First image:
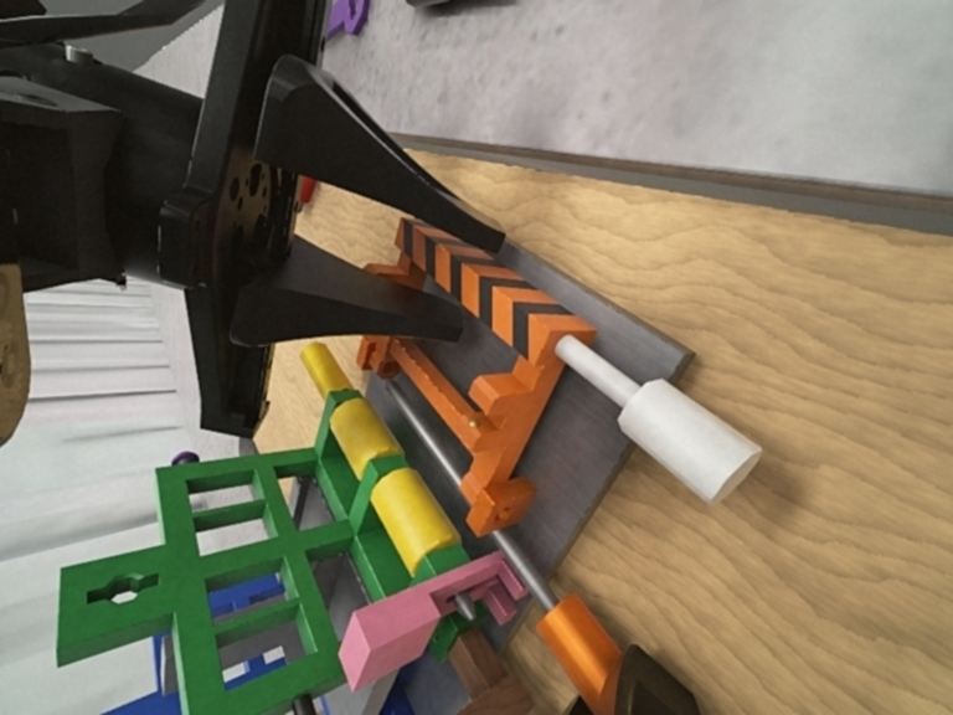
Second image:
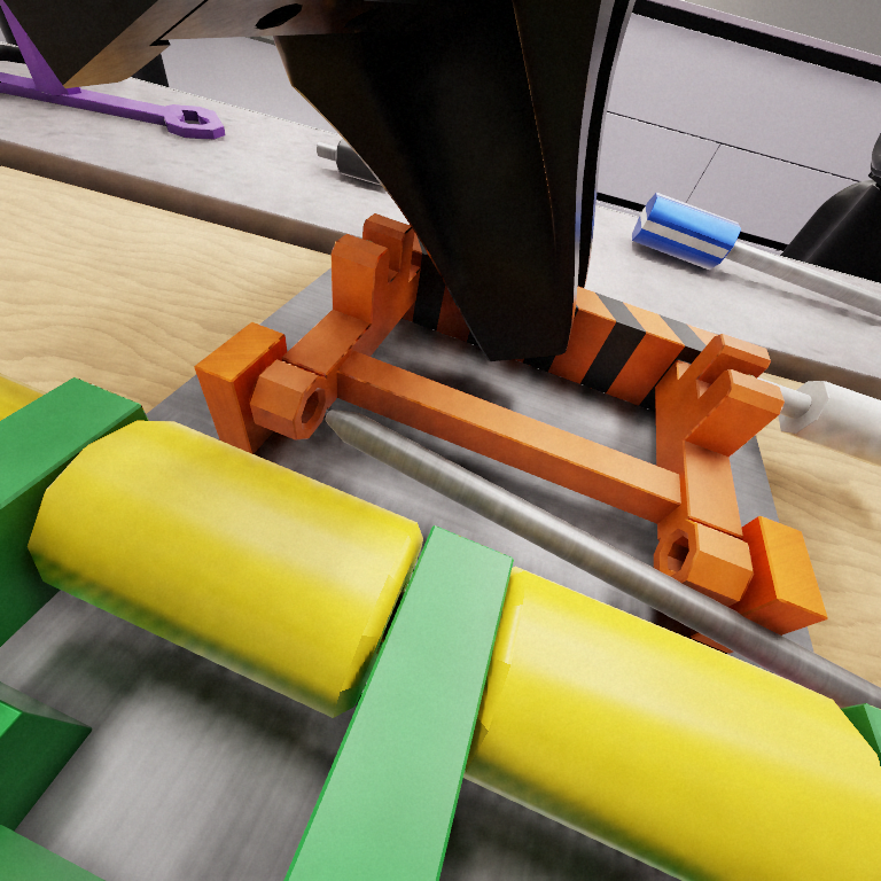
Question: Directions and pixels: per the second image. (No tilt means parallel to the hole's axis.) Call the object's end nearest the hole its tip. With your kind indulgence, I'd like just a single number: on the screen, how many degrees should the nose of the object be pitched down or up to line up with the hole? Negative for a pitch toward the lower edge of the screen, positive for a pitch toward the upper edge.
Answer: -6.2°

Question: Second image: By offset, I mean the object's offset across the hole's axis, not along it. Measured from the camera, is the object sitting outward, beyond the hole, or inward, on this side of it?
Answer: Inward

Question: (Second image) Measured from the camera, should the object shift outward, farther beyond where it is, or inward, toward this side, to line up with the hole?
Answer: Outward

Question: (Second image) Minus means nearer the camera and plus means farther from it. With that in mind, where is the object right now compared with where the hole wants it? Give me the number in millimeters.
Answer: -4.4 mm
